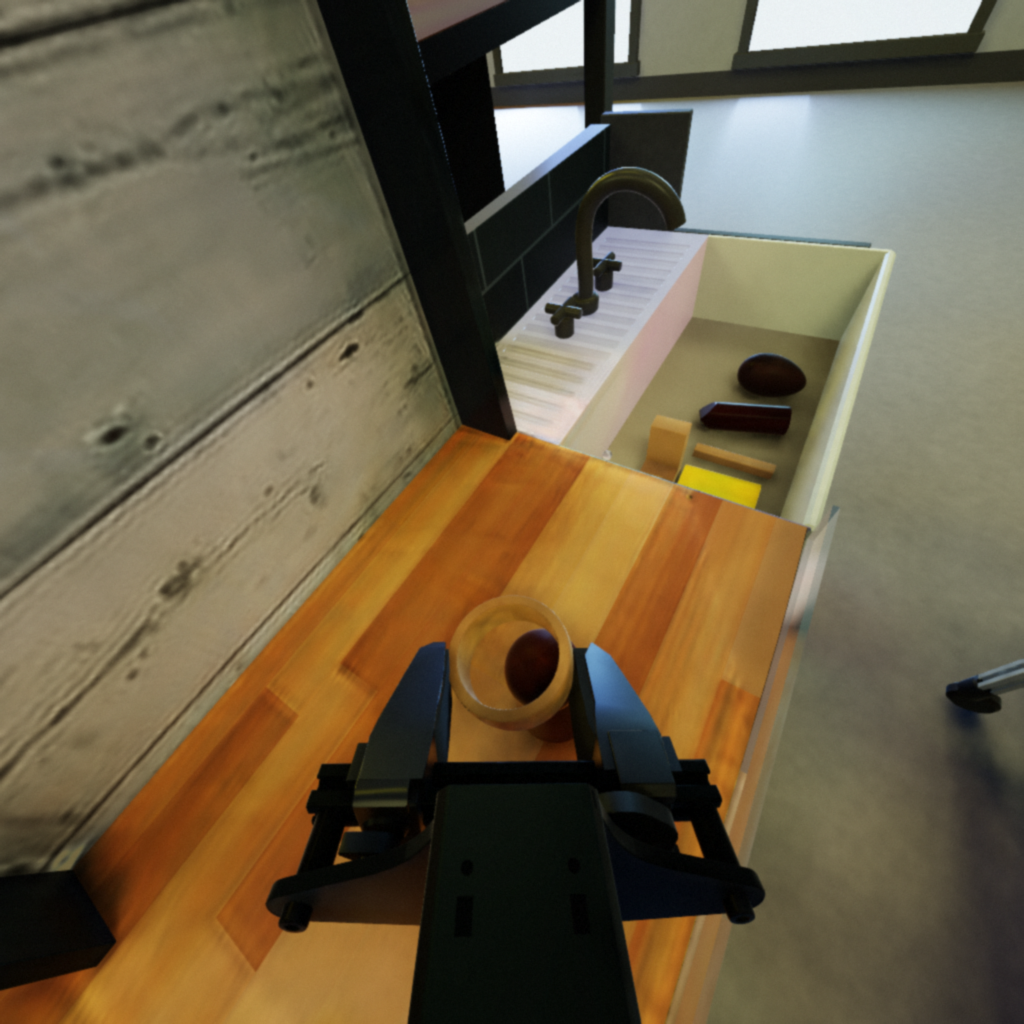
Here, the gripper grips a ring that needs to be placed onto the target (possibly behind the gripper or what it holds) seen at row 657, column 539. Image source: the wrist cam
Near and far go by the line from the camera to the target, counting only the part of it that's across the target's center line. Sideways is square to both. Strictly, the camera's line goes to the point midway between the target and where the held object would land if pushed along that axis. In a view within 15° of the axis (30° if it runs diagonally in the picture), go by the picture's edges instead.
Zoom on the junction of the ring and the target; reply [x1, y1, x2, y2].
[440, 570, 620, 750]
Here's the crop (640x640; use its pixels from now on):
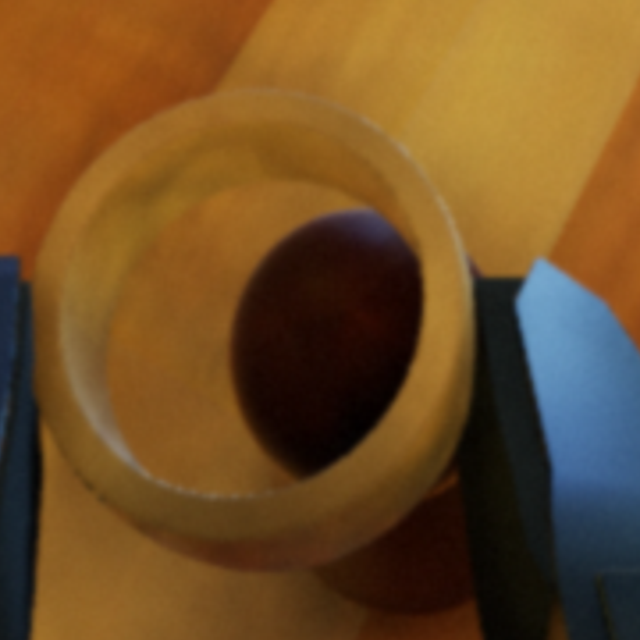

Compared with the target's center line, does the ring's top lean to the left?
yes

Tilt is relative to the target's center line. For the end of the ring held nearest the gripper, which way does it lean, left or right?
left

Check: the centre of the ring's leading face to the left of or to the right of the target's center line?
left

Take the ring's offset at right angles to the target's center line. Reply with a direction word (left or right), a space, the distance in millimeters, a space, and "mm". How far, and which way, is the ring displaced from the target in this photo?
left 9 mm

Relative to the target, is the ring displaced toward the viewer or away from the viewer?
Toward the viewer

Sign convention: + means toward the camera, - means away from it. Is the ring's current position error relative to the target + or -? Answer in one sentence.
The error is +.

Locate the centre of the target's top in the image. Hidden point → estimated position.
(352, 309)

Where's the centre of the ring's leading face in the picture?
(271, 344)

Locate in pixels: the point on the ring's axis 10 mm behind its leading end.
(250, 313)

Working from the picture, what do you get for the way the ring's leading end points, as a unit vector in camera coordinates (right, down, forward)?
[0.20, 0.58, 0.79]

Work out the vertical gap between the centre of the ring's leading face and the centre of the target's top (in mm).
4

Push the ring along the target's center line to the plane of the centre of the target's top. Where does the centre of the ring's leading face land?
(276, 354)

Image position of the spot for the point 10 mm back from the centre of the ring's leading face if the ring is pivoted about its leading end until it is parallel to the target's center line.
(255, 314)
